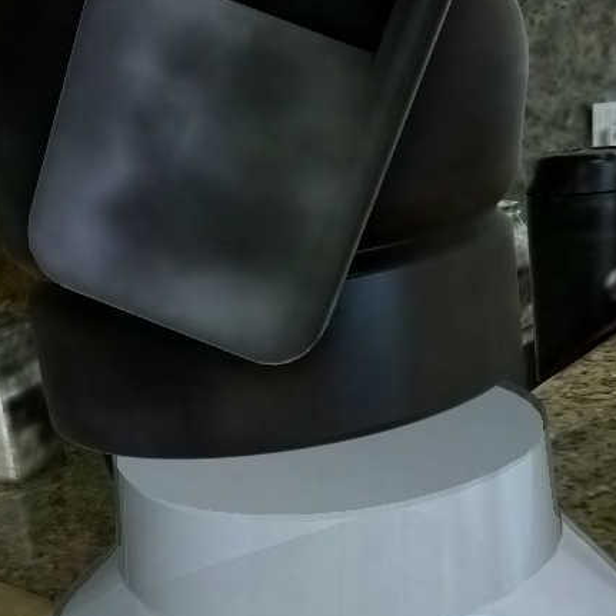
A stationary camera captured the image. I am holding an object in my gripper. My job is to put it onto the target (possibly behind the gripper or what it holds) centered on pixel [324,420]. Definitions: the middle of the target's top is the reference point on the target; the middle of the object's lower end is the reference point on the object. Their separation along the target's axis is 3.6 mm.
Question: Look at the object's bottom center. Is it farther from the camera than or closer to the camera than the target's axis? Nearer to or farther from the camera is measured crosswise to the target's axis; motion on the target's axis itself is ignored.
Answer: farther
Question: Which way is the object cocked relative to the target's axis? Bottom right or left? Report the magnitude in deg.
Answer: 3° right
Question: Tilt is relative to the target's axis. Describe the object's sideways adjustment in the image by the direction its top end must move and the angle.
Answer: Right, 3°
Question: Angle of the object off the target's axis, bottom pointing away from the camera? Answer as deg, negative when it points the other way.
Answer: -1
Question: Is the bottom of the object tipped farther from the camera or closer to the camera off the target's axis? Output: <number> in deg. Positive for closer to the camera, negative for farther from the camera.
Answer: 1
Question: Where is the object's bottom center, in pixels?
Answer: (284, 376)
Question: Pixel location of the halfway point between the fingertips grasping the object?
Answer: (244, 277)
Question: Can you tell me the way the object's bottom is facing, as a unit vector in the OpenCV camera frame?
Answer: [0.15, 0.96, 0.23]
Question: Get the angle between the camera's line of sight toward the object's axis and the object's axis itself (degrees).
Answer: 75
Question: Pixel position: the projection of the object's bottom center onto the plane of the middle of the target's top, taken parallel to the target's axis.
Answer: (288, 409)
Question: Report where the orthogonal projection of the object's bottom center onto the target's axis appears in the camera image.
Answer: (321, 385)
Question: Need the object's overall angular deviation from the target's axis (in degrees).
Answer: 3
